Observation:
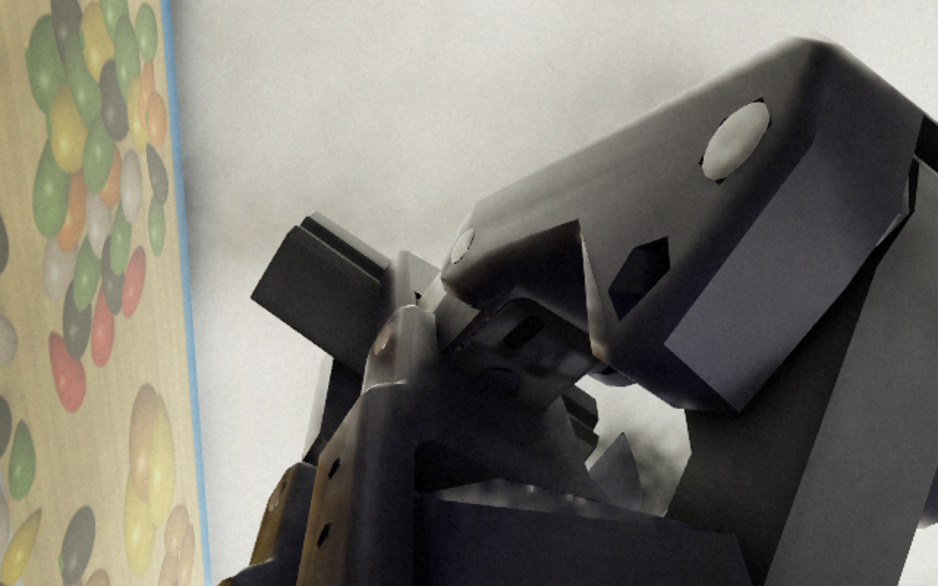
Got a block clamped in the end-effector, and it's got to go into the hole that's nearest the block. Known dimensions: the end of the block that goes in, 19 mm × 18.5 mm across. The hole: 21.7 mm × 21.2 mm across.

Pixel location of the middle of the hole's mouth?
[597, 503]

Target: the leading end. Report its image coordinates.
[573, 455]

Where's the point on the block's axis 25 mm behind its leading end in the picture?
[467, 383]

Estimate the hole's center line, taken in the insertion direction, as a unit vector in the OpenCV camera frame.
[0.83, 0.52, 0.20]

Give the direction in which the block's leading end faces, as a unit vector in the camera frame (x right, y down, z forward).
[0.82, 0.56, 0.07]

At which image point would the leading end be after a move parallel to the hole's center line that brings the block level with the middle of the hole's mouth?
[589, 464]

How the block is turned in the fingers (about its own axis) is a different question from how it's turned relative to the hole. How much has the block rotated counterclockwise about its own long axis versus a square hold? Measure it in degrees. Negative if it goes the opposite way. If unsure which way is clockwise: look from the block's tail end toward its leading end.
-2

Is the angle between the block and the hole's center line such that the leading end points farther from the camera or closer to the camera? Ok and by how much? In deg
7 degrees closer

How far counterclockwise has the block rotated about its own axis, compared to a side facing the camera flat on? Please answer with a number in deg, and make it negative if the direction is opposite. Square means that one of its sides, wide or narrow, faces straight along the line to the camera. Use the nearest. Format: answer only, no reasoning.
-24

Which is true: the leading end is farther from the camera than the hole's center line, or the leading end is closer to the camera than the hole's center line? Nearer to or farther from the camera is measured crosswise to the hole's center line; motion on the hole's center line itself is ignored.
Farther

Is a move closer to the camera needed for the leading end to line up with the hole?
Yes

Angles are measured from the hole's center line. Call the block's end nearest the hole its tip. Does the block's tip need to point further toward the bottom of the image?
No

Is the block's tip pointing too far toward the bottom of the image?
Yes
